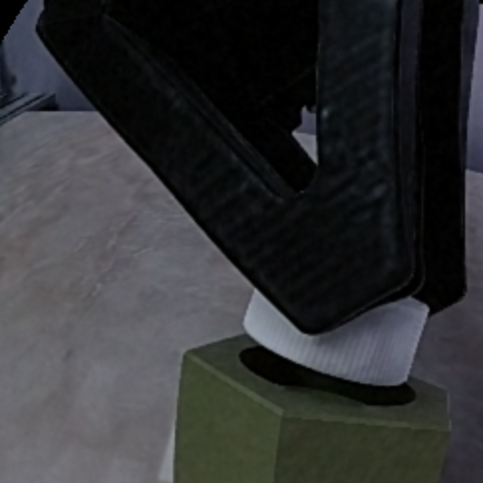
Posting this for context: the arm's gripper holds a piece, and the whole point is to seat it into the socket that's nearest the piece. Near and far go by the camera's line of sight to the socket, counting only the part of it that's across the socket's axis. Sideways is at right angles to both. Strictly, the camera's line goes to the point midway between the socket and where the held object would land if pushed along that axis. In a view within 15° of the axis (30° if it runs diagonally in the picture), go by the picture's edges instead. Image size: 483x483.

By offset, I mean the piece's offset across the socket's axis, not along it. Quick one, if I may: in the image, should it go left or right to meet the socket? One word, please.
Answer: right
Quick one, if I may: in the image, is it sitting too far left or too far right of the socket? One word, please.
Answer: left
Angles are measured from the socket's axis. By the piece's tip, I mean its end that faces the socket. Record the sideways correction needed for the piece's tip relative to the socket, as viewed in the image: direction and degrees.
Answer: Right, 5.4°
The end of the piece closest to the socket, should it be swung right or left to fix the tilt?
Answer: It should be swung right.
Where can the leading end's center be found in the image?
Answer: (325, 349)
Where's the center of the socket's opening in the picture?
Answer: (328, 372)
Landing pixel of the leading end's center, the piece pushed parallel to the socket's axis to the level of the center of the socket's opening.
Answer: (319, 373)
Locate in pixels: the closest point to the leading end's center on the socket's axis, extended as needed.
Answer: (333, 349)
